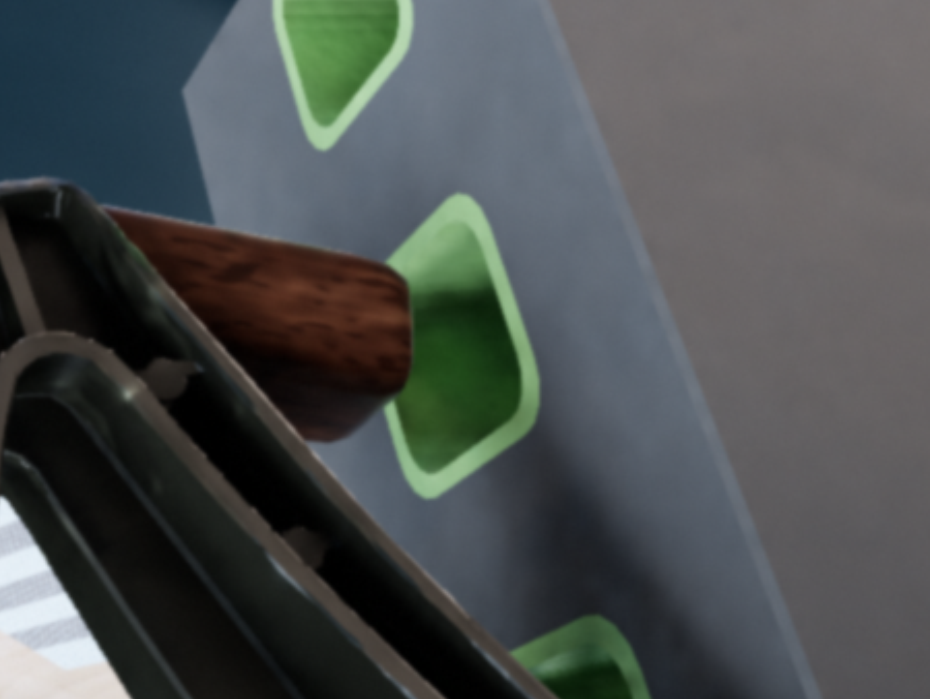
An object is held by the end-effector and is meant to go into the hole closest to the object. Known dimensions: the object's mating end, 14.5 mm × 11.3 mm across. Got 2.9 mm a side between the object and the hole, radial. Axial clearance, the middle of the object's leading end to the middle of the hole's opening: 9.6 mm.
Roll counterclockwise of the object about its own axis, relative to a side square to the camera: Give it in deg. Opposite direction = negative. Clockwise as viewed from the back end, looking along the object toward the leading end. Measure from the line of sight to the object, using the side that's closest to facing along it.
+26
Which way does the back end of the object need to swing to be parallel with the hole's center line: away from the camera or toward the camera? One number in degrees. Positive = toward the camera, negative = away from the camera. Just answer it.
+6
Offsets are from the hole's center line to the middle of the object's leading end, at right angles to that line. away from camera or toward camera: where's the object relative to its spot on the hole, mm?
toward camera, 7 mm
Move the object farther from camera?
Yes
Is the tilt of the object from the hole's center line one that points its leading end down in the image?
yes
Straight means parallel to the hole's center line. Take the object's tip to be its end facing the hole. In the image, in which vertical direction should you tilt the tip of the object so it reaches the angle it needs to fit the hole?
Up
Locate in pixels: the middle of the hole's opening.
(441, 349)
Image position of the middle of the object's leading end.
(381, 359)
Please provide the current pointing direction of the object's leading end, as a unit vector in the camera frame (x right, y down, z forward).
[0.95, 0.22, 0.23]
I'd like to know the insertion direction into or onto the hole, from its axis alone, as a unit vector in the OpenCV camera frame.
[0.92, -0.01, 0.38]
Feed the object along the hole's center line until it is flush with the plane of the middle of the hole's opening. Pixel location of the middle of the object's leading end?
(486, 348)
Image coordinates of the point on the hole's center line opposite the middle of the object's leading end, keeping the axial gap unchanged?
(340, 359)
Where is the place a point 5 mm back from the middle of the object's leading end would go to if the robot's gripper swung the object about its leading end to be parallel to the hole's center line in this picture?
(323, 364)
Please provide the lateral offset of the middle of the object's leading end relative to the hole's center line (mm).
7 mm
